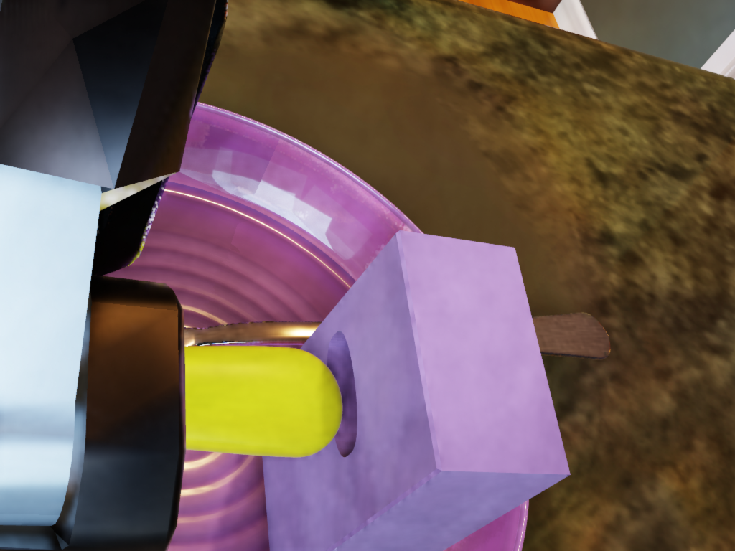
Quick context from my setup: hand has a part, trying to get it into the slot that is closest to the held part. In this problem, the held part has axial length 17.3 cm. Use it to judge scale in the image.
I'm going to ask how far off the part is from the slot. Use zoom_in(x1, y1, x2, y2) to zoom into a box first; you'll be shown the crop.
zoom_in(130, 311, 370, 551)
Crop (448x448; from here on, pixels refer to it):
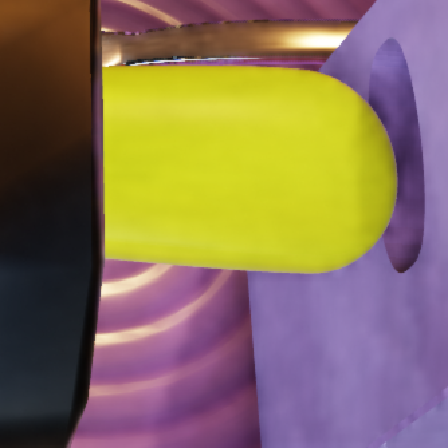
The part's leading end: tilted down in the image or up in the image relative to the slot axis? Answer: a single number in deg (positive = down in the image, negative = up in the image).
-1
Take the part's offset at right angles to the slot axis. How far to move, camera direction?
3 mm away from the camera.
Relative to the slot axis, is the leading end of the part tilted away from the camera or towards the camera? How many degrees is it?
Towards, 1°
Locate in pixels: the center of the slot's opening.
(395, 152)
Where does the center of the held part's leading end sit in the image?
(394, 172)
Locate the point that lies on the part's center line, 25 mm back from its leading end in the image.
(174, 161)
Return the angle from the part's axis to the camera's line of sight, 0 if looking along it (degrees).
67°
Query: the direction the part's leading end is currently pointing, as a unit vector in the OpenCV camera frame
[0.91, 0.10, 0.41]
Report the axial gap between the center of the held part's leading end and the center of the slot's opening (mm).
1 mm
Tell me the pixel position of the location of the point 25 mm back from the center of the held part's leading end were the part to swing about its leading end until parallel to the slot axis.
(176, 158)
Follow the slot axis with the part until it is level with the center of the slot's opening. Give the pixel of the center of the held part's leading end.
(405, 173)
